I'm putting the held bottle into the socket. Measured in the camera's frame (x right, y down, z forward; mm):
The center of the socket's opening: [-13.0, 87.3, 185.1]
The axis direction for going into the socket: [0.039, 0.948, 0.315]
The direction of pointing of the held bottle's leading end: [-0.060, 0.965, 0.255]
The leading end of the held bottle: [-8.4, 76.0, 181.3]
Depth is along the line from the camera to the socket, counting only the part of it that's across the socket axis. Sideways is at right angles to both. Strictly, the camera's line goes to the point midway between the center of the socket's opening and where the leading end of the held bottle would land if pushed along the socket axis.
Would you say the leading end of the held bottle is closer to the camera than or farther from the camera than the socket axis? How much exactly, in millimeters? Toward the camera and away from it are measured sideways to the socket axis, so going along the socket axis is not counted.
closer, 1 mm
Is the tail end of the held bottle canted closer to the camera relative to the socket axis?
no
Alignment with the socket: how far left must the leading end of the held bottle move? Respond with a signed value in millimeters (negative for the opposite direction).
+5
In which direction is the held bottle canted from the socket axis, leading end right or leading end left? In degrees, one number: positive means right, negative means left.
-6
